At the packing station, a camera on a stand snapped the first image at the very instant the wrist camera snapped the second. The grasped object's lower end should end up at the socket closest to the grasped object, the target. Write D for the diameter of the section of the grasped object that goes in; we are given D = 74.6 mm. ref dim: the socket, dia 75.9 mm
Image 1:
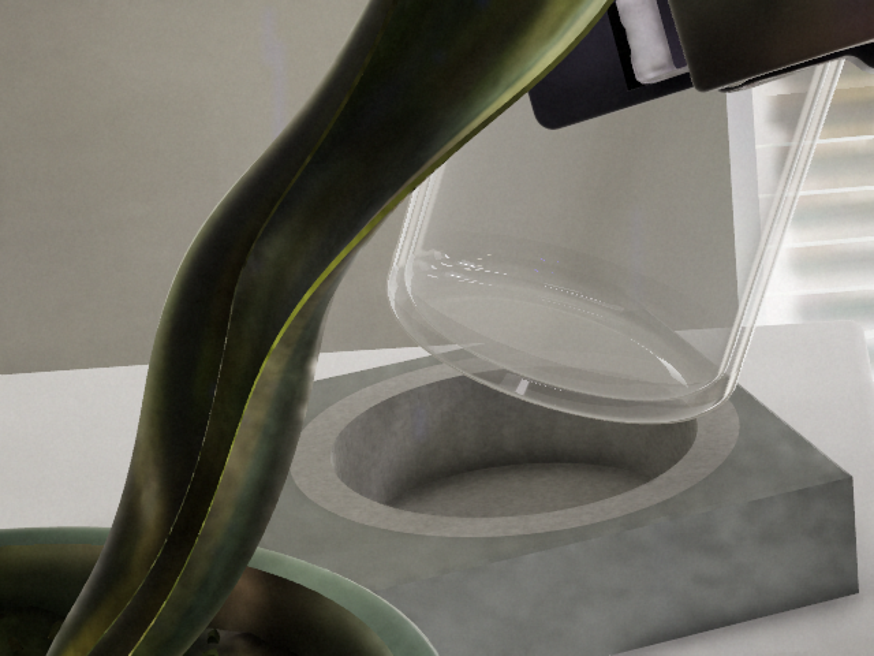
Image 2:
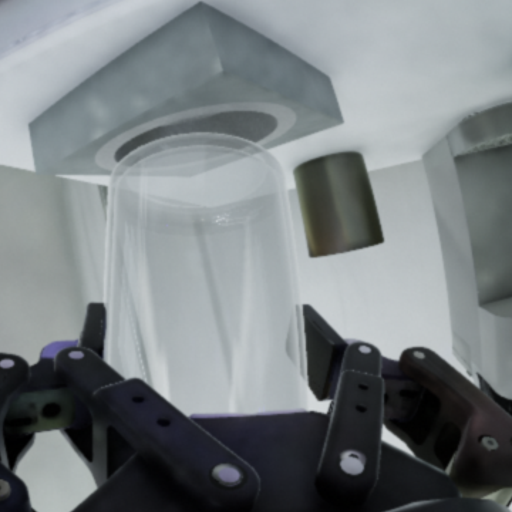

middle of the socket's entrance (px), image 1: (513, 438)
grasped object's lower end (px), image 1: (553, 355)
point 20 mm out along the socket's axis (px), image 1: (504, 348)
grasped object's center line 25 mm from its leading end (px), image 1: (588, 243)
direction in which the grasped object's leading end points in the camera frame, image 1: [-0.27, 0.91, 0.33]
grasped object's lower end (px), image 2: (196, 177)
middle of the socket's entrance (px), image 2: (196, 142)
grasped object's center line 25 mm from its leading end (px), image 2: (199, 231)
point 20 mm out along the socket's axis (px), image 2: (206, 185)
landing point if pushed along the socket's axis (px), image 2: (187, 139)
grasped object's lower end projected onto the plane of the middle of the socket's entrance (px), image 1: (560, 432)

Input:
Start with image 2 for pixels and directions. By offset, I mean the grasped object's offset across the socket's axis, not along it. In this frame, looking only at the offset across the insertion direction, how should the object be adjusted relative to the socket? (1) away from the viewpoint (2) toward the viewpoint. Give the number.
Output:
1

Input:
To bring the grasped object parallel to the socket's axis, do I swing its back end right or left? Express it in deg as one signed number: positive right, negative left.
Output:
8

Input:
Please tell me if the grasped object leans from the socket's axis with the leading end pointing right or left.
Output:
right

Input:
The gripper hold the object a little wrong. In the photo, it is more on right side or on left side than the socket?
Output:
Left side

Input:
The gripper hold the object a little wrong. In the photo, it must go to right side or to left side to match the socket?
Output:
Right side

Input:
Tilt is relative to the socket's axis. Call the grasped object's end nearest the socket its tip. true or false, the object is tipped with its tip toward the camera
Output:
false
